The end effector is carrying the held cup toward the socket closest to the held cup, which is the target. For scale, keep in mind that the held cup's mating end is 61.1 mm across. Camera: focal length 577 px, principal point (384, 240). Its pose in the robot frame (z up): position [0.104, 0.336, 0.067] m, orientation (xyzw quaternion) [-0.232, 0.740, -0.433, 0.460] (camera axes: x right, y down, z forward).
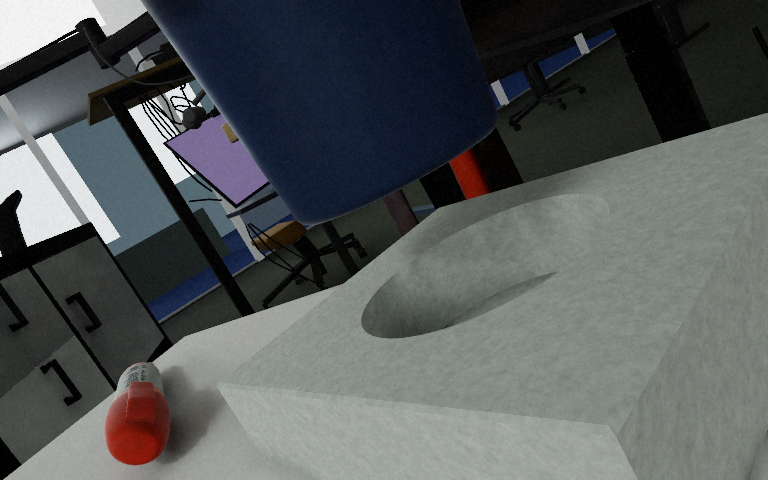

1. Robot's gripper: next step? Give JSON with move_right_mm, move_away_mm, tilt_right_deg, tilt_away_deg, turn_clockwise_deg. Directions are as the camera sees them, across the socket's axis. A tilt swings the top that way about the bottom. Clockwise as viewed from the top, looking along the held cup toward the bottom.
{"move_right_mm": 6.9, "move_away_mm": -17.5, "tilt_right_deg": -1, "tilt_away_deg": 0, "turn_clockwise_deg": 0}
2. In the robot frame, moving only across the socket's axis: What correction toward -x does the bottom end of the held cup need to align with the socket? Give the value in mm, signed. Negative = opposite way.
18
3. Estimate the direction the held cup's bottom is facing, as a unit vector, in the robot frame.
[0.00, 0.02, -1.00]
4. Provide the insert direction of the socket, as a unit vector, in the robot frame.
[0.00, 0.00, -1.00]
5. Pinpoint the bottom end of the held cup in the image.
(399, 174)
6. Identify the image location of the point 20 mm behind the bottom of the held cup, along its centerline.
(362, 103)
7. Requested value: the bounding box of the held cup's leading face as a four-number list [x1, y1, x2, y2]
[302, 122, 501, 228]
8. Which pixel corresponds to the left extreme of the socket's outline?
(360, 319)
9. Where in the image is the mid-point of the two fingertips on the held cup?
(260, 5)
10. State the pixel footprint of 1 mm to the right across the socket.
4.3
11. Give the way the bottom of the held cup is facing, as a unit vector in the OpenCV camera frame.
[0.46, 0.86, 0.20]
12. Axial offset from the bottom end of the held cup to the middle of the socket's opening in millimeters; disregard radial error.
24 mm
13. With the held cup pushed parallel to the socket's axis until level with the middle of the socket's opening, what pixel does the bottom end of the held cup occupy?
(442, 254)
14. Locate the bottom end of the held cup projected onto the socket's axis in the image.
(429, 168)
